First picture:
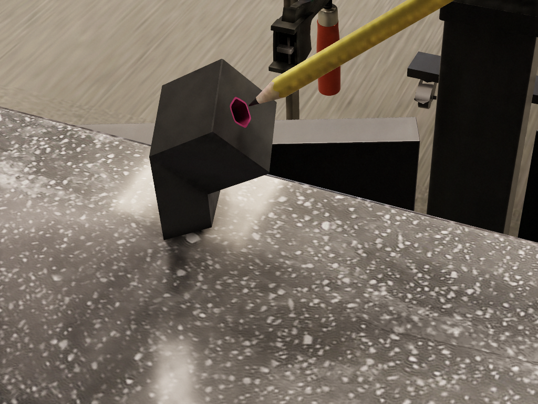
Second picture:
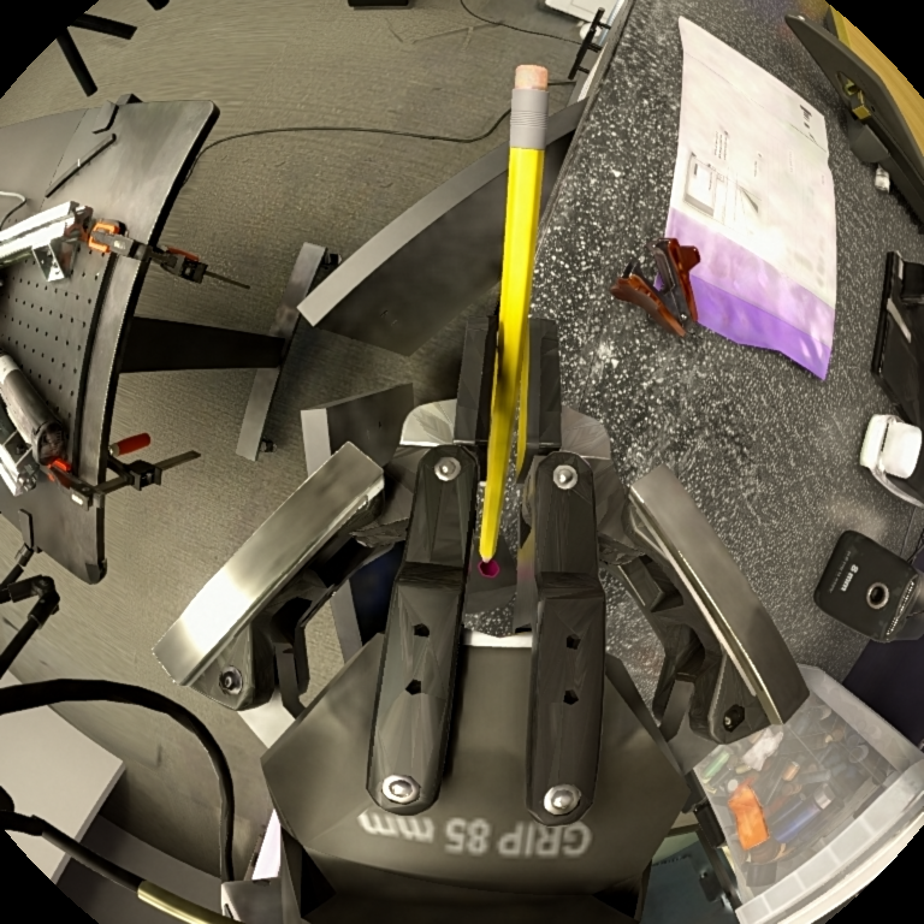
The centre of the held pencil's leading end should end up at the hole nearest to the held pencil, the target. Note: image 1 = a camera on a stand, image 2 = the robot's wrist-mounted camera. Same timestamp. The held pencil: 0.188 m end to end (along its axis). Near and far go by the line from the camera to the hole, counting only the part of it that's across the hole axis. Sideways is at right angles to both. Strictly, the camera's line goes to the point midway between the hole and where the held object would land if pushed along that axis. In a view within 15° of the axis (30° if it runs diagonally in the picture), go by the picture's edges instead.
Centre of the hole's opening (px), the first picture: (240, 112)
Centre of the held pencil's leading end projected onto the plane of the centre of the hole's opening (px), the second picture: (484, 566)

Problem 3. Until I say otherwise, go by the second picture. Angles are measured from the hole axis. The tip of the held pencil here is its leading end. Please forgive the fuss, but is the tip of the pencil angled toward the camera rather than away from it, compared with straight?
No

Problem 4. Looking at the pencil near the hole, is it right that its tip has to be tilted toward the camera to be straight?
Yes
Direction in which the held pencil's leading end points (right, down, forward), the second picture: [-0.02, 0.68, 0.73]
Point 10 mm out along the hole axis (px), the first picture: (263, 103)
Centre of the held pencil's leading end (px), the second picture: (485, 564)

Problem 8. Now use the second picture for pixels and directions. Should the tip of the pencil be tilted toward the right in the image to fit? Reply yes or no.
no

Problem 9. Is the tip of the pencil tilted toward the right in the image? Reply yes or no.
yes
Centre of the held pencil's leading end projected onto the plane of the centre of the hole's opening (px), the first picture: (242, 108)
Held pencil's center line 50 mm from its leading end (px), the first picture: (375, 31)
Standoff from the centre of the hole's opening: 0.0027 m
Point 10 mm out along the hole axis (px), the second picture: (495, 557)

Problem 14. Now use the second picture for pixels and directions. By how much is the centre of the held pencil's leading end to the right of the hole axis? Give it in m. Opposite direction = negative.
-0.0023

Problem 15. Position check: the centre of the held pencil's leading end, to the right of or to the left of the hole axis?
Left
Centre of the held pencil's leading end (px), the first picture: (249, 105)
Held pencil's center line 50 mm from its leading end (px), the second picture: (493, 501)
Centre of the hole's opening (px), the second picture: (488, 567)
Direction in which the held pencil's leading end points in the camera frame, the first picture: [-0.80, 0.41, 0.43]
